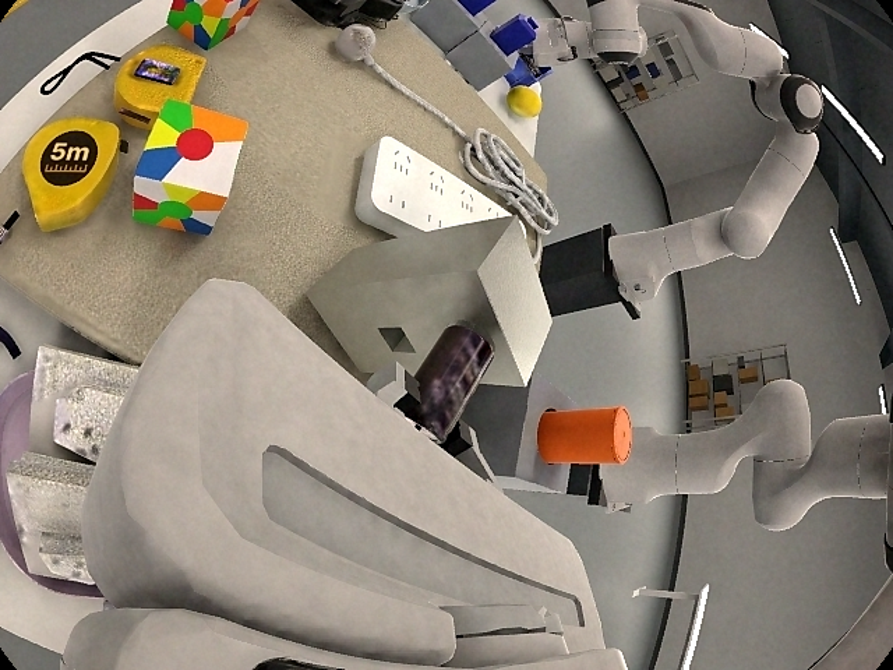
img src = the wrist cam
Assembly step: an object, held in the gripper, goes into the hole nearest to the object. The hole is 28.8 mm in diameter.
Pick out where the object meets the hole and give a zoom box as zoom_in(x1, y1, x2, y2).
zoom_in(390, 240, 570, 420)
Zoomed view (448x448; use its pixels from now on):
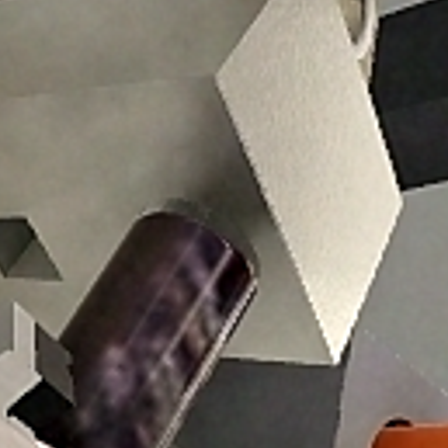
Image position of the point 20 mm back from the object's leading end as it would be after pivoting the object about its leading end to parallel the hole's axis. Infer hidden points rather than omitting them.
x=152, y=328
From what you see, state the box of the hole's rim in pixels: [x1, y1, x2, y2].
[133, 198, 259, 300]
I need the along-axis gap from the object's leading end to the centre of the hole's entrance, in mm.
8 mm
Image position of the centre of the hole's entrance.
x=195, y=251
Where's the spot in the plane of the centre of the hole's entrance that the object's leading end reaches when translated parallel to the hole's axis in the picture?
x=212, y=228
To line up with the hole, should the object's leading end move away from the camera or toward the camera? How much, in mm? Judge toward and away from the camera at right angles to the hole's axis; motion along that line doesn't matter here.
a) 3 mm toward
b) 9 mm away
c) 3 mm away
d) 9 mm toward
b
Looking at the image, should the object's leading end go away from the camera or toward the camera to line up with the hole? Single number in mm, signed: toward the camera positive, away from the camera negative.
-9
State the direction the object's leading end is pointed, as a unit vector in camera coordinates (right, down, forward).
[0.50, -0.76, 0.42]
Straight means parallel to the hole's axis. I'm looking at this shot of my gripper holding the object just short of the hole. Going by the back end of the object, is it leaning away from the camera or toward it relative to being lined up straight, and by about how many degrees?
Away from the camera, 12.0°
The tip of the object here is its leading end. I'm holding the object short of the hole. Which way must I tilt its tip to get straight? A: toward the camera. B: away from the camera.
B
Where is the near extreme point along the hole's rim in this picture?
x=218, y=212
